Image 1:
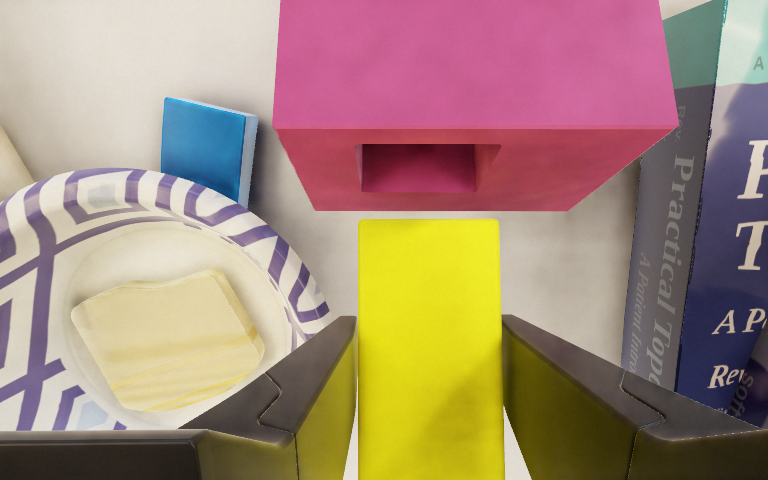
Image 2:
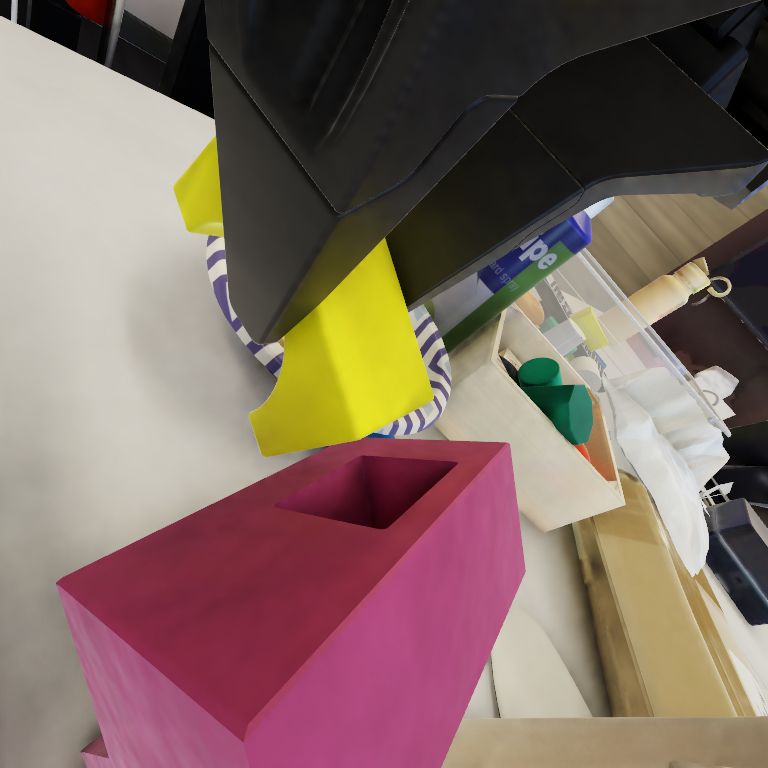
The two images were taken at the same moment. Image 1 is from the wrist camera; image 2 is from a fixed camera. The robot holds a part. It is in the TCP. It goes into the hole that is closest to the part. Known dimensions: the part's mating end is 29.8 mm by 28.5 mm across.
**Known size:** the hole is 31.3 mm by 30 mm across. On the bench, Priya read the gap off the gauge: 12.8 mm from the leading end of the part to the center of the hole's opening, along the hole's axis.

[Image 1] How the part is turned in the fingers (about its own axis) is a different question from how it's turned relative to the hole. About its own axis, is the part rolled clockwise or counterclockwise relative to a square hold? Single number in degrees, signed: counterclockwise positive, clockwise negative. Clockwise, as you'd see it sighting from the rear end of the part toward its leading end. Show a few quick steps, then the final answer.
Across its leading end, its midline runs from (362, 225) to (486, 224)
Square in the fingers, that would run from (362, 224) to (486, 224)
So it's rolled about 1° counterclockwise
Answer: 1
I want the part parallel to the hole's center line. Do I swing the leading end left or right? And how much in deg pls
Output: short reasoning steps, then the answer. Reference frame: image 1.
Leading end at (424, 224)
50 mm back along its center line: (425, 440)
If it were straight, that would be at (428, 451)
The difference has a component of 2.7 px left
At about 4.53 px/mm, that's 2.7 / 4.53 = 0.6 mm
Its rear end leans asin(0.6 / 50) = 1° that way, so its leading end points right
Answer: 1° left
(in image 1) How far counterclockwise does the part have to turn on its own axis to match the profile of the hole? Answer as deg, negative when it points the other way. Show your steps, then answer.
Across its leading end, its midline runs from (362, 225) to (486, 224)
Matched to the hole, that would run from (362, 224) to (486, 224)
So it's rolled about 1° counterclockwise
Answer: -1
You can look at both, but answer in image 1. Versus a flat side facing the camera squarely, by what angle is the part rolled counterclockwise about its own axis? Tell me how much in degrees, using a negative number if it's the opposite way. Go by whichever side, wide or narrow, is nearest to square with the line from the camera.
-4
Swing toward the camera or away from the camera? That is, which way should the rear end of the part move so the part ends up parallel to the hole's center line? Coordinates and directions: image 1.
Toward
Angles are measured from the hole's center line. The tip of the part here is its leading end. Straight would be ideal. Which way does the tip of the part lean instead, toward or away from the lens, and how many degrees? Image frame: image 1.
Toward the lens, 10°
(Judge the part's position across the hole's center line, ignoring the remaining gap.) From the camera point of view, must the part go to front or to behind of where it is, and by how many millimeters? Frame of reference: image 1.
To front, 1.9 mm
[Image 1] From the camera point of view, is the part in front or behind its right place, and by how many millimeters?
Behind, 1.9 mm
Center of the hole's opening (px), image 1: (422, 171)
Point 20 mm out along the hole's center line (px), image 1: (424, 252)
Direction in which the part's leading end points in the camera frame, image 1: [0.00, -1.00, 0.07]
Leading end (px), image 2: (352, 428)
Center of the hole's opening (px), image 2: (369, 483)
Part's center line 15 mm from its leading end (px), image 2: (332, 363)
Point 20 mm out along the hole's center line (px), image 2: (354, 396)
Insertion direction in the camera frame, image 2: [0.16, 0.98, 0.13]
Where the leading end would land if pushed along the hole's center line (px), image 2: (362, 482)
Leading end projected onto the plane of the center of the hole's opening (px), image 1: (423, 174)
